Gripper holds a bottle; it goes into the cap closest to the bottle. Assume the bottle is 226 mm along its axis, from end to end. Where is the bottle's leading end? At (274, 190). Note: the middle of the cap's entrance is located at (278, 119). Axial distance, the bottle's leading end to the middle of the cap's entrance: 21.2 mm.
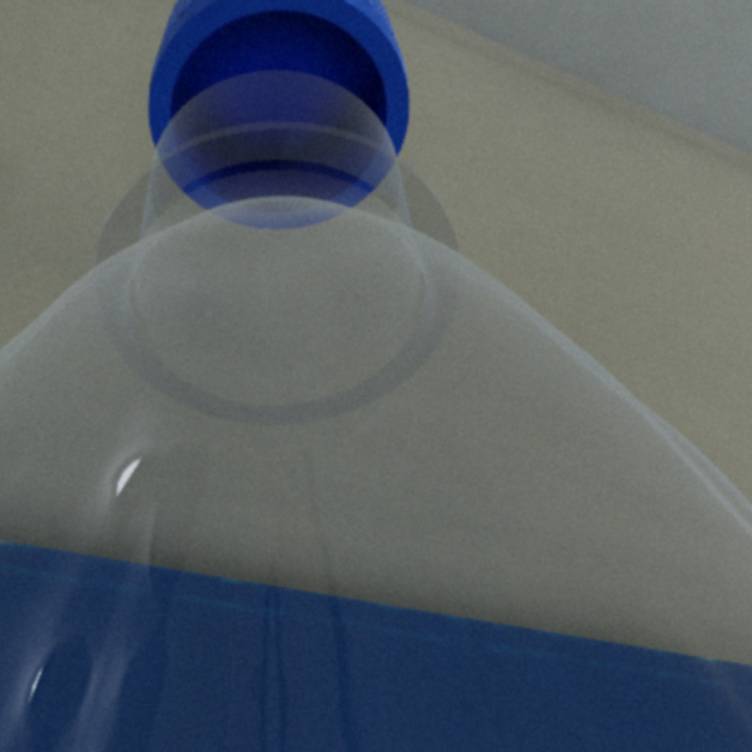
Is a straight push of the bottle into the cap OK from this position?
Not yet. Move the bottle 3.4 mm farther from the camera. Then push it straight in.
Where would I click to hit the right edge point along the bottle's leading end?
(399, 188)
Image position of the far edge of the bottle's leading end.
(275, 290)
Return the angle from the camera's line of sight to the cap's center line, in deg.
28
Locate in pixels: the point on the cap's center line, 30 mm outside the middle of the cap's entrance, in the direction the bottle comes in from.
(279, 270)
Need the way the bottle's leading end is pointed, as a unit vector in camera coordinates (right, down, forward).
[0.00, -0.71, 0.71]
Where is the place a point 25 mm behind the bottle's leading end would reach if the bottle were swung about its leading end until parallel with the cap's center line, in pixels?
(274, 357)
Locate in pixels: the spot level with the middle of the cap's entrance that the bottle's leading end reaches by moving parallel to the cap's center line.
(274, 92)
